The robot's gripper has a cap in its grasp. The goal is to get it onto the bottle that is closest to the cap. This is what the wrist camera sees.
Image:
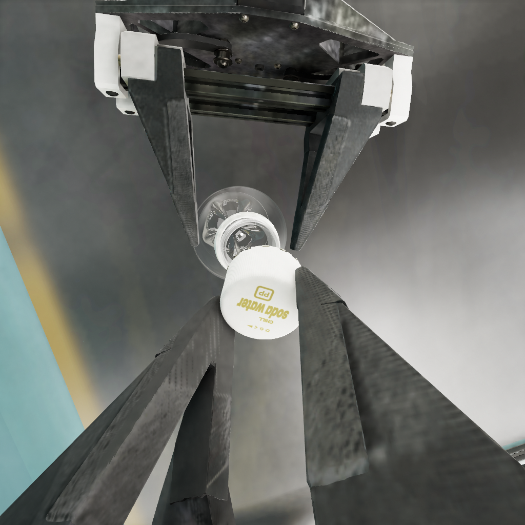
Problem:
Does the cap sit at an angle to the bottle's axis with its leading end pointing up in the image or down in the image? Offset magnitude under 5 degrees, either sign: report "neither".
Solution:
Up
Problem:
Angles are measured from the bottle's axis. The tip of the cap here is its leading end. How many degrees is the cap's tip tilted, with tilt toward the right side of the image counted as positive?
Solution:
11°
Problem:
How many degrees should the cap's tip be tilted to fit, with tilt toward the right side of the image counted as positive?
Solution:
-11°
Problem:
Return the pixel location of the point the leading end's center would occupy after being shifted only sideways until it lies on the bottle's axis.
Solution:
[254, 254]
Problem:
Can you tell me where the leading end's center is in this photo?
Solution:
[265, 278]
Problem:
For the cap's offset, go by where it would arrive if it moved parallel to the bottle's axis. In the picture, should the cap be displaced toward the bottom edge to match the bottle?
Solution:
No
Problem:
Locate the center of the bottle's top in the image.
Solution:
[251, 250]
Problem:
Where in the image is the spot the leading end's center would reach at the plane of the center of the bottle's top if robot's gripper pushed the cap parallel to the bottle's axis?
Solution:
[261, 272]
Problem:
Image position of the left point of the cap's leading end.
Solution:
[226, 275]
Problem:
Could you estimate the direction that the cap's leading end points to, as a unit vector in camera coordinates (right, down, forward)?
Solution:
[0.07, -0.54, 0.84]
